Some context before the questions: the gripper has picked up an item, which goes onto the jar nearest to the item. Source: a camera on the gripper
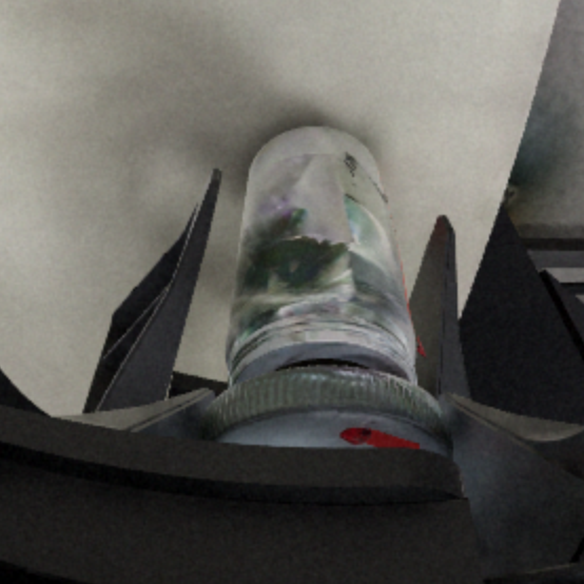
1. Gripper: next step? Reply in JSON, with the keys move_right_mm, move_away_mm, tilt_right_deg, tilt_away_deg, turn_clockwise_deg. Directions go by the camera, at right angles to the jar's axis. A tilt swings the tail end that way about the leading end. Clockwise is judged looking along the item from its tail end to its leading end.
{"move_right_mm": 0.2, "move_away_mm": 9.5, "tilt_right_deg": 0, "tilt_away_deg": -2, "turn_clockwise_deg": 0}
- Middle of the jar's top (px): (322, 402)
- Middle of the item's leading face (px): (323, 438)
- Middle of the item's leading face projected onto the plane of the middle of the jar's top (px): (320, 377)
